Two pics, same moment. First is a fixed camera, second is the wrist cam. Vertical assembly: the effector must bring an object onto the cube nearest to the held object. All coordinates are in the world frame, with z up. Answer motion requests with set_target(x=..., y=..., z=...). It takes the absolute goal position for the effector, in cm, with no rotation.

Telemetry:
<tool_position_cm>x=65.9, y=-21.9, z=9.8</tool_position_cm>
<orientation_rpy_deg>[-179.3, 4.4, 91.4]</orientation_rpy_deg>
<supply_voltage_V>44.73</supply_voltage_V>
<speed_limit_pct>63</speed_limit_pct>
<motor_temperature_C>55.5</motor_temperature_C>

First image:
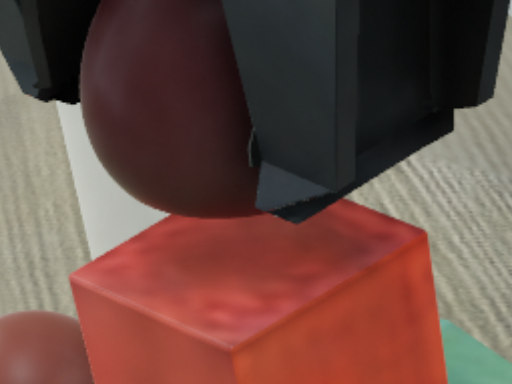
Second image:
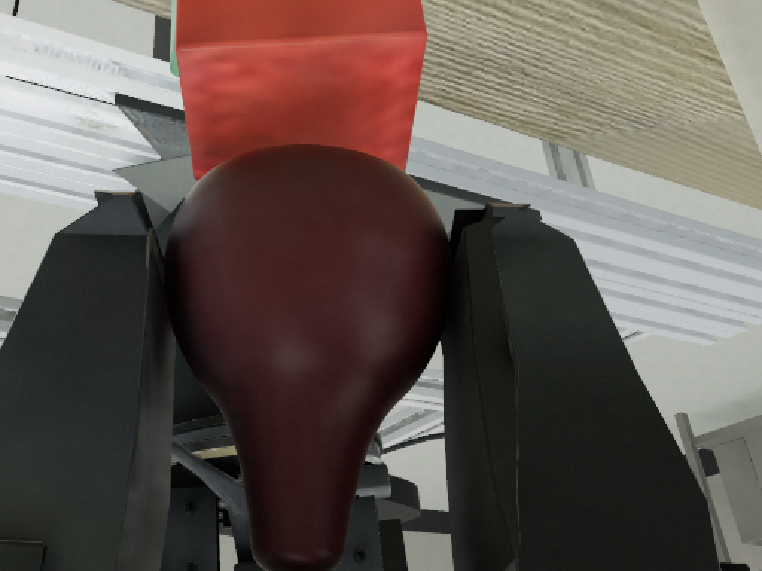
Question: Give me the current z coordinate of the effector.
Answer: 9.8 cm

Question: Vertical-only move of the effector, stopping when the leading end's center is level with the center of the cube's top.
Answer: set_target(x=65.9, y=-21.9, z=8.7)
